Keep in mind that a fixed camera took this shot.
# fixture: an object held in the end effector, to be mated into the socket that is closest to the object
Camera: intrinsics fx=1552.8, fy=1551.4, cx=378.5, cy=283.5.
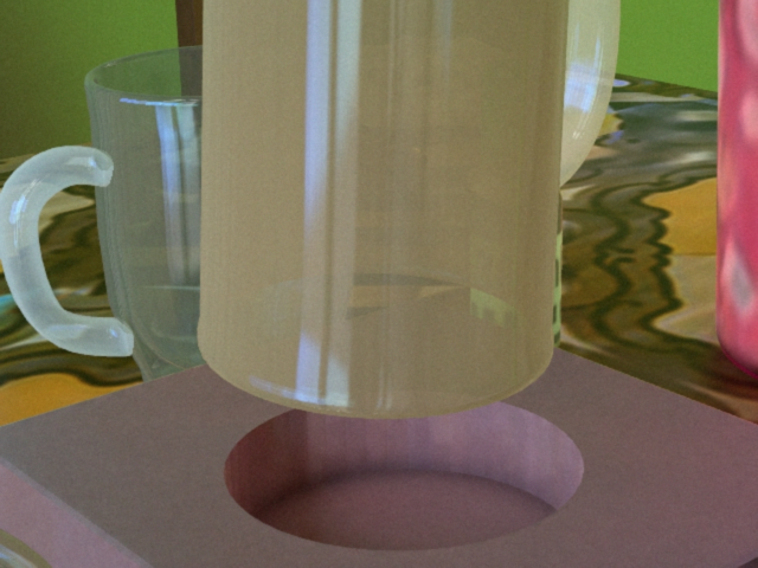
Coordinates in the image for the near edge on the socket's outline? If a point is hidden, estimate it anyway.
[406, 550]
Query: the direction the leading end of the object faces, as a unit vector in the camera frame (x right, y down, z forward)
[-0.03, 0.92, 0.39]
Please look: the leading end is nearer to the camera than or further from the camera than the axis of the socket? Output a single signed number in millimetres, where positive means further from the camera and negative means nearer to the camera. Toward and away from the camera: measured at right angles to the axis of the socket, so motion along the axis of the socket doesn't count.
+3.7
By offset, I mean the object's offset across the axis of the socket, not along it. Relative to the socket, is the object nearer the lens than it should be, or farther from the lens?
Farther
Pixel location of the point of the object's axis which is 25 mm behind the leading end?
[378, 233]
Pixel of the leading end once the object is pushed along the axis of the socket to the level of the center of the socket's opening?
[378, 455]
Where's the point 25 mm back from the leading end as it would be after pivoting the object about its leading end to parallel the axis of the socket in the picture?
[372, 231]
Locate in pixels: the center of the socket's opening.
[403, 462]
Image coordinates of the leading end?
[375, 338]
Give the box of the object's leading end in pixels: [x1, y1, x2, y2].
[198, 271, 552, 421]
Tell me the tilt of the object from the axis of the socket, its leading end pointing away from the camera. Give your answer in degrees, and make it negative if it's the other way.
+3
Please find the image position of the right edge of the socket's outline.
[582, 457]
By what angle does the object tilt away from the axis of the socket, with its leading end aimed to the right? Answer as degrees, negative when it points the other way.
-3
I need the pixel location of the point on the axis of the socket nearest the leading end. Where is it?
[400, 343]
